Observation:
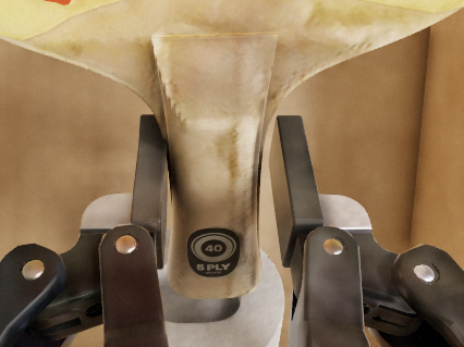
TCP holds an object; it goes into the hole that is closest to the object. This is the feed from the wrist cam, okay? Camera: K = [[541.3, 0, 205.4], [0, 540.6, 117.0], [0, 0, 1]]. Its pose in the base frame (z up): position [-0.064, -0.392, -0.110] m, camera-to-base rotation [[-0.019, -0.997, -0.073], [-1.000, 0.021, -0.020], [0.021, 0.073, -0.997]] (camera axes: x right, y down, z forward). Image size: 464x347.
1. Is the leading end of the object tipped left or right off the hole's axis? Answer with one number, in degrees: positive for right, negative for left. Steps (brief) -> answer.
Leading end at [214, 269]
50 mm back along its center line: [218, 175]
If it were straight, that would be at [216, 165]
The difference has a component of 2.1 px right
At about 3.42 px/mm, that's 2.1 / 3.42 = 0.6 mm
Its rear end leans asin(0.6 / 50) = 1° that way, so its leading end points left
Answer: -1
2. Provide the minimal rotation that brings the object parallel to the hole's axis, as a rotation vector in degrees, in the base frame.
[0, 5, 1]
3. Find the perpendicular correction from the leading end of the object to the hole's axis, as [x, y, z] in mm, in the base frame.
[0.5, 6.8, -0.6]
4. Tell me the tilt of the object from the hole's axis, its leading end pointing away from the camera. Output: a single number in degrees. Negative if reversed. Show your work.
If it were straight, the object would be seen about 36° from end-on
It's seen about 31° from end-on
Its rear end leans 36 - 31 = 5° towards the camera, so its leading end points away from the camera
Answer: 5
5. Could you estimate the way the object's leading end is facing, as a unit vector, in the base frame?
[-0.78, 0.02, -0.63]
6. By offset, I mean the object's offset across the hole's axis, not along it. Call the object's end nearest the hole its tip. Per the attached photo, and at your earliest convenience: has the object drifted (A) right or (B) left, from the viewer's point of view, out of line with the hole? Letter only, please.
A
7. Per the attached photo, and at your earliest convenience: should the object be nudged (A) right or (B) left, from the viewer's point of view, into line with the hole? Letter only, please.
B
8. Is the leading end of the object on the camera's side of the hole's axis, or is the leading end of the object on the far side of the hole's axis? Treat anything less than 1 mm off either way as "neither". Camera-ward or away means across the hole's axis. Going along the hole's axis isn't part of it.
neither
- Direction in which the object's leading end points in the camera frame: [-0.01, 0.73, 0.68]
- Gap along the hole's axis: 14.5 mm
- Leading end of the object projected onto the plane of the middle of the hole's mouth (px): [213, 293]
